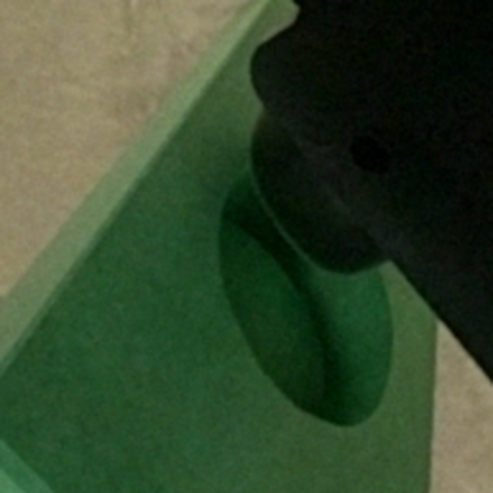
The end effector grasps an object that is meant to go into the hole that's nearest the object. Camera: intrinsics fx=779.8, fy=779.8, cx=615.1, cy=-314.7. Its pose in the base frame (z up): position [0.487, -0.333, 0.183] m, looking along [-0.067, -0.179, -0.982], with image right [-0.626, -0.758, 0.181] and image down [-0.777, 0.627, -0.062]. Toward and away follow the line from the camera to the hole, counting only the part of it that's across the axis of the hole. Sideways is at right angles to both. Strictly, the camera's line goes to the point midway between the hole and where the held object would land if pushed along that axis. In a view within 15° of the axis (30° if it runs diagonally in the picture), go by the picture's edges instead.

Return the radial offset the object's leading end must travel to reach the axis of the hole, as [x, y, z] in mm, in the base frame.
[-8.1, 0.0, 3.4]
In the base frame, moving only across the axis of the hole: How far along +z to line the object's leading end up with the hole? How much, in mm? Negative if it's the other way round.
+3
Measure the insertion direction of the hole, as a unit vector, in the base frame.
[0.00, 1.00, 0.00]
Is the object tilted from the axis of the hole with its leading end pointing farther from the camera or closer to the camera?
Closer
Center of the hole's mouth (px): (311, 277)
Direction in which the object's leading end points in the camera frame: [-0.76, 0.59, -0.28]
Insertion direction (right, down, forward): [-0.76, 0.63, -0.18]
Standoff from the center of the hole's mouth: 2 mm
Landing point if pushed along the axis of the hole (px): (276, 215)
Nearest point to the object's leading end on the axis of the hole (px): (325, 265)
